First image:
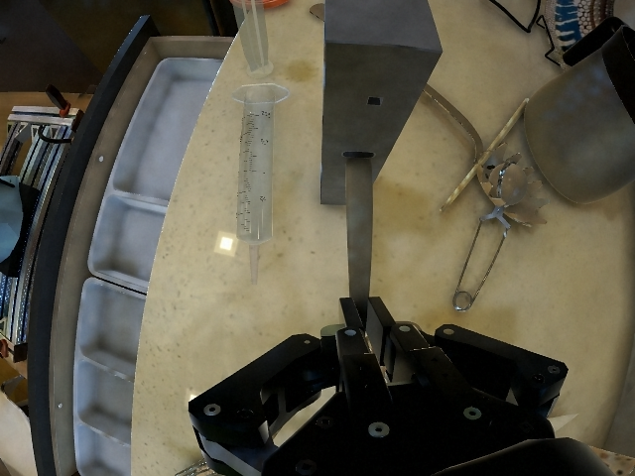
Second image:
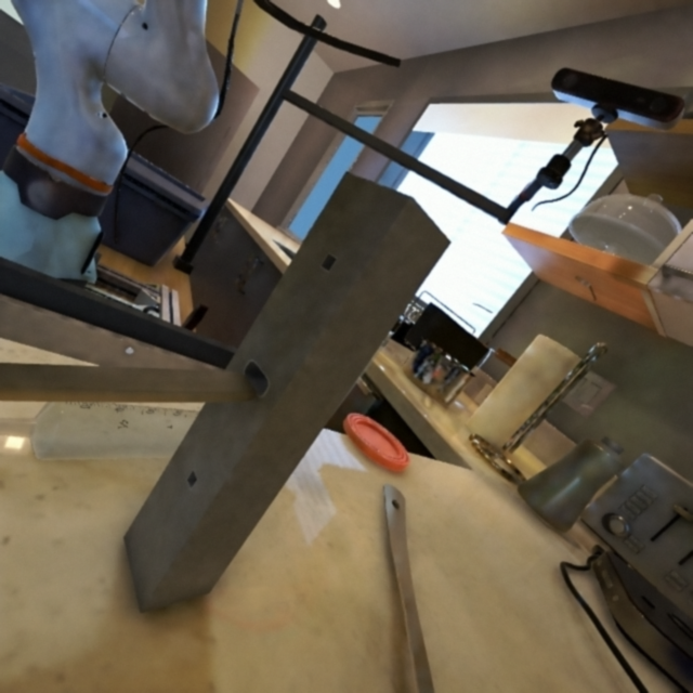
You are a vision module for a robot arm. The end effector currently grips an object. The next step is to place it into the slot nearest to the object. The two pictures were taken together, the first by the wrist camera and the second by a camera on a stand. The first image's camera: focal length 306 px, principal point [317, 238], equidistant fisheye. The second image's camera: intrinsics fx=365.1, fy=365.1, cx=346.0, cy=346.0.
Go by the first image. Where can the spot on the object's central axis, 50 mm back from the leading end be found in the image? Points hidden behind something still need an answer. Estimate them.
[359, 249]
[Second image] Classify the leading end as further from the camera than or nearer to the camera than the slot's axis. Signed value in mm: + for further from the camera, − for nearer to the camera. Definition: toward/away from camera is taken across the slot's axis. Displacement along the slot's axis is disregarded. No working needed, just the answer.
1.6
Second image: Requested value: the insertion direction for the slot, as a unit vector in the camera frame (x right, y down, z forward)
[0.61, 0.25, 0.75]
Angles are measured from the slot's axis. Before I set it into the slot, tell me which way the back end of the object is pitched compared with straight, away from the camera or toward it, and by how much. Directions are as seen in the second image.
Away from the camera by 3.6°
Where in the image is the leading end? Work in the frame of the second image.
[250, 386]
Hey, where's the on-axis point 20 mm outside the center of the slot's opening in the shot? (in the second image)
[209, 367]
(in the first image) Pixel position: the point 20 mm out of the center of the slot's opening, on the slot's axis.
[359, 189]
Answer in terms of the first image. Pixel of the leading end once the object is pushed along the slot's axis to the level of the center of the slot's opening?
[358, 157]
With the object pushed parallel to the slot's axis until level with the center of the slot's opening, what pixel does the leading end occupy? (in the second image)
[251, 386]
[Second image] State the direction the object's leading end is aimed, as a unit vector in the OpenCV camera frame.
[0.68, 0.10, 0.73]
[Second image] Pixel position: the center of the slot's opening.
[255, 378]
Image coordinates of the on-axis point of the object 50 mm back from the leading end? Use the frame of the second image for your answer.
[97, 383]
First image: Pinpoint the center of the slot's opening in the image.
[358, 154]
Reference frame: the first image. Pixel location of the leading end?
[358, 157]
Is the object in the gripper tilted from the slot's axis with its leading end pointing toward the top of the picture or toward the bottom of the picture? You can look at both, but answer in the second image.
up
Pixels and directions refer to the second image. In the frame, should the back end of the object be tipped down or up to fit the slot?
up
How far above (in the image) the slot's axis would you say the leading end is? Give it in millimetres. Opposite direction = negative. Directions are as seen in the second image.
-3.7
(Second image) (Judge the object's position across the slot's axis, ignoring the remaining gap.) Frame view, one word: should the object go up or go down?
up
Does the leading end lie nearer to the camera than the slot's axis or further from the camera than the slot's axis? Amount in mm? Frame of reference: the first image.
further, 4.0 mm
